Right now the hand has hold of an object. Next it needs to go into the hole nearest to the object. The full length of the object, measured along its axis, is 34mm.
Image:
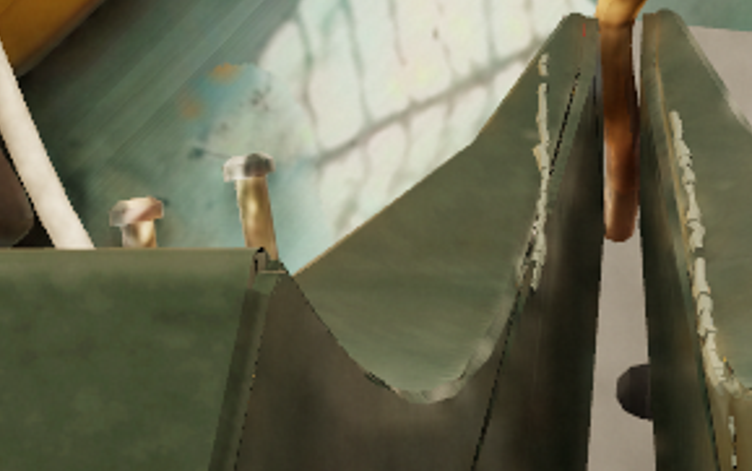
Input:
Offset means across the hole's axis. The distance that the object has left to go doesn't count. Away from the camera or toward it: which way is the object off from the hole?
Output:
away
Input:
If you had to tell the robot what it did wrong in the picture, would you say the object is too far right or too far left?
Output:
I'd say it's too far left.
